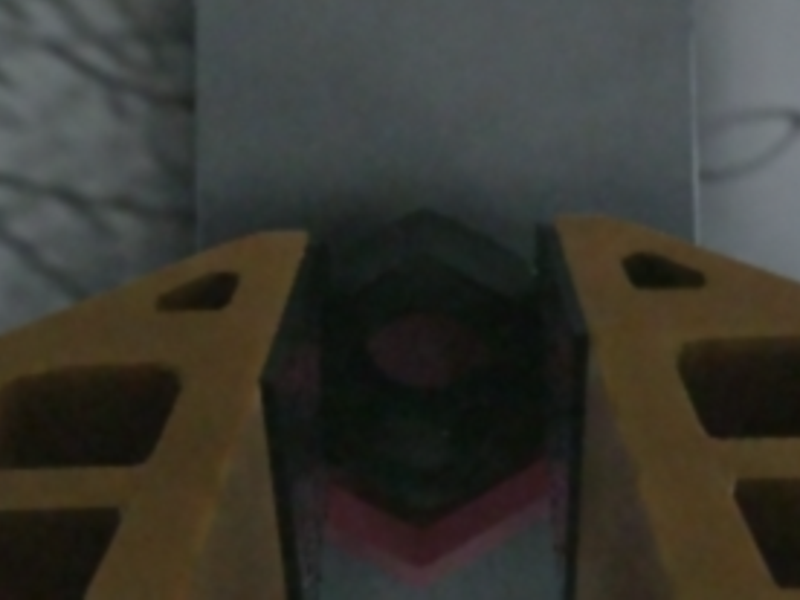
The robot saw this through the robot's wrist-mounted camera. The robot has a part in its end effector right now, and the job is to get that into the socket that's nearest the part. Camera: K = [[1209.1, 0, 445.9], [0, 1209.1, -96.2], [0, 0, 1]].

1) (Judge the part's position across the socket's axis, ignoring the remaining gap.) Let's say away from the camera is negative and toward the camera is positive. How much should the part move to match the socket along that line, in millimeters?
-8.4 mm
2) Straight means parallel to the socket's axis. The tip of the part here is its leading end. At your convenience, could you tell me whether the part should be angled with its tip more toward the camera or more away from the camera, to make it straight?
Away
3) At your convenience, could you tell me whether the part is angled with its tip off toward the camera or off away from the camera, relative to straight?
Toward
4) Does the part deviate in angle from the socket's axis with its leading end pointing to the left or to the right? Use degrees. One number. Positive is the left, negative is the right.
0.6
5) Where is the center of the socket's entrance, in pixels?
(416, 418)
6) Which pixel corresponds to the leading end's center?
(426, 321)
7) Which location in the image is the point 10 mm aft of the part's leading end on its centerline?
(425, 383)
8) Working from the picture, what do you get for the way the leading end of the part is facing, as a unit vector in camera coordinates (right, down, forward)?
[-0.01, -0.11, 0.99]
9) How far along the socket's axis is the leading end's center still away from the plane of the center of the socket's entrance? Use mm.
1.2 mm
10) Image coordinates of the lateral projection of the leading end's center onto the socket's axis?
(416, 425)
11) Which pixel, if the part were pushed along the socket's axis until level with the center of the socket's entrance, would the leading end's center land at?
(426, 316)
